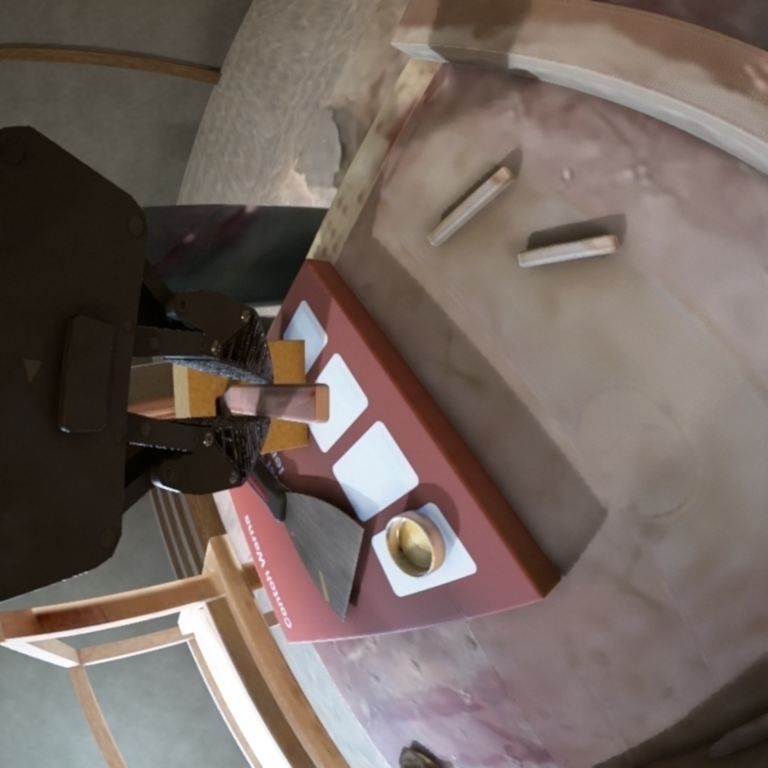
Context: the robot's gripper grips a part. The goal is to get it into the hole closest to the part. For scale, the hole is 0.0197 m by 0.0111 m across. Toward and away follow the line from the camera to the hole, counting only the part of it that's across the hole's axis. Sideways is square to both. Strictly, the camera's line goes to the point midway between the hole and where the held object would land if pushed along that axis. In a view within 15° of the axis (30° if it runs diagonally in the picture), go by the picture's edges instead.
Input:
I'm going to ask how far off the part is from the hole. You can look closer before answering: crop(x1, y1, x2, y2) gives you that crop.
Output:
crop(180, 360, 290, 470)
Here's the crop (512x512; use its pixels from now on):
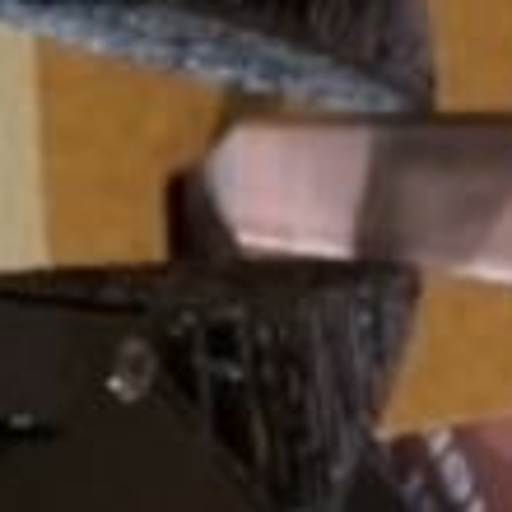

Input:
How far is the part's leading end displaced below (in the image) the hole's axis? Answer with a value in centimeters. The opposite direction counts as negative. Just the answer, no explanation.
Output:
-0.8

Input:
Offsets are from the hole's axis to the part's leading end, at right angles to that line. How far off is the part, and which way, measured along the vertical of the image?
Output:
8 mm toward the top

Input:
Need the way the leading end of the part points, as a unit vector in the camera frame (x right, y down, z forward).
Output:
[-0.67, 0.01, 0.74]

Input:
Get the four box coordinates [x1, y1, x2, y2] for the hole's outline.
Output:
[165, 167, 241, 306]

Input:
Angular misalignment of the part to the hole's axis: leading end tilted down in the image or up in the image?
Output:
down

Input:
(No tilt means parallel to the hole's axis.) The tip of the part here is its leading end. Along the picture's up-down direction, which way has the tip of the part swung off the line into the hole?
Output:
Downward

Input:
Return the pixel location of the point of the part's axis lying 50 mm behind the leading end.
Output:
[344, 184]

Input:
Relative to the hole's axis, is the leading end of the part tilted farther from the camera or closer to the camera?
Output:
farther

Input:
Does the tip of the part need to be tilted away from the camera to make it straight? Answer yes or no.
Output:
no

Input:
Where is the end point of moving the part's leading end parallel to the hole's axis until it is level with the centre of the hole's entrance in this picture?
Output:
[206, 174]

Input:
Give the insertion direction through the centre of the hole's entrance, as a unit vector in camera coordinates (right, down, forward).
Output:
[-0.67, -0.08, 0.74]

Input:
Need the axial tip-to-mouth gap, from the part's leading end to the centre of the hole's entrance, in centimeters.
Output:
0.1 cm

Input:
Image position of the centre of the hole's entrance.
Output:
[203, 237]

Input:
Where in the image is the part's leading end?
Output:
[207, 175]

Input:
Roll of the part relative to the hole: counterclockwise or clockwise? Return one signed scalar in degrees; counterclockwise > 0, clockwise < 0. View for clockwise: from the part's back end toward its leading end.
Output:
-5

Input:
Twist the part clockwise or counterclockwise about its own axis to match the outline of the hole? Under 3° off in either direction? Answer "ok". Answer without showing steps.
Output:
counterclockwise

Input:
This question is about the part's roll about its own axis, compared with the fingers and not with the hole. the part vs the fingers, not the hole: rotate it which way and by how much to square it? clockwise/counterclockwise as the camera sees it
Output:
clockwise, 4°

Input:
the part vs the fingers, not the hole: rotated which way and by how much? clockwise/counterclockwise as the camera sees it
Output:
counterclockwise, 4°
